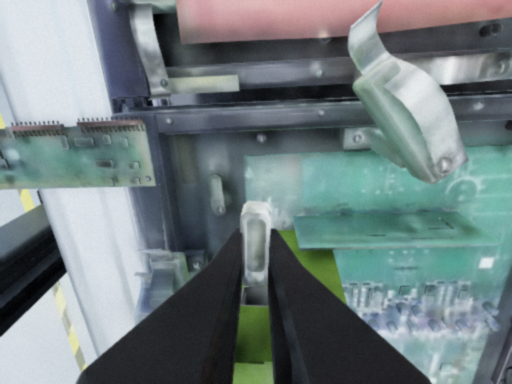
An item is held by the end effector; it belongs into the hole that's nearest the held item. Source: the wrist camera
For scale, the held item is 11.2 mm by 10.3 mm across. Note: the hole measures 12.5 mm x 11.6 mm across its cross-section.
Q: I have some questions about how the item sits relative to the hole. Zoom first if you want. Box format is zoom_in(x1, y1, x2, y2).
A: zoom_in(140, 200, 310, 370)
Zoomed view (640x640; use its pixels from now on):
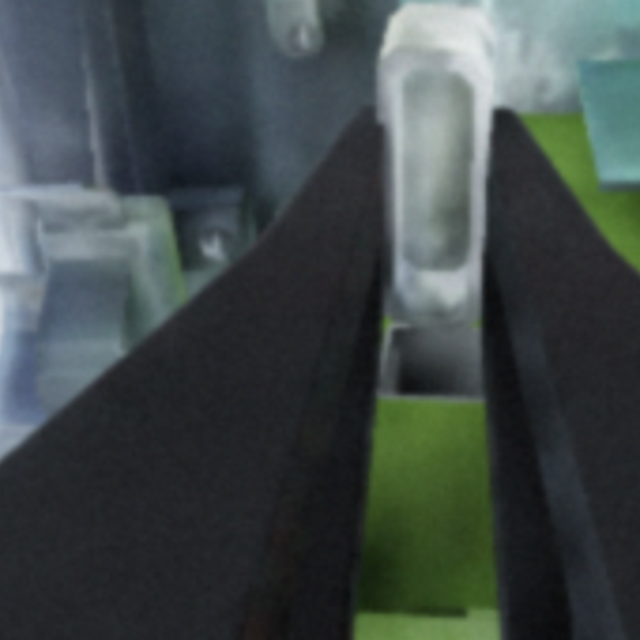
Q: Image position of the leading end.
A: (433, 294)
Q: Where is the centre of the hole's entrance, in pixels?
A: (436, 361)
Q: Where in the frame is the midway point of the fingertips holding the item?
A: (435, 149)
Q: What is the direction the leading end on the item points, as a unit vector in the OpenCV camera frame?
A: [-0.02, 0.89, 0.46]
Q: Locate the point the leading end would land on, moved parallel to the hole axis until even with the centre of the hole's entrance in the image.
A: (438, 377)
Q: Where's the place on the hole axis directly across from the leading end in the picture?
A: (431, 279)
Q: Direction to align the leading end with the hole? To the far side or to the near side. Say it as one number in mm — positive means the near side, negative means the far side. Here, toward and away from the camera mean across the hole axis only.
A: -2.7
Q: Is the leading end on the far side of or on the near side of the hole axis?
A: Near side
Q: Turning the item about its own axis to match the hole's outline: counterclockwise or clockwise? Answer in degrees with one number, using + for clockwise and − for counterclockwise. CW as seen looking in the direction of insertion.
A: 0
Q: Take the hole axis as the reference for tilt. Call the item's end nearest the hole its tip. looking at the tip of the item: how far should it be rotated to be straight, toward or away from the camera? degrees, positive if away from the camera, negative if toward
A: -6°
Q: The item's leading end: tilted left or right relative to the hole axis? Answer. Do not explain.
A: Left
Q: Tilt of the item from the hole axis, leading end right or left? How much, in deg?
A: Left, 4°
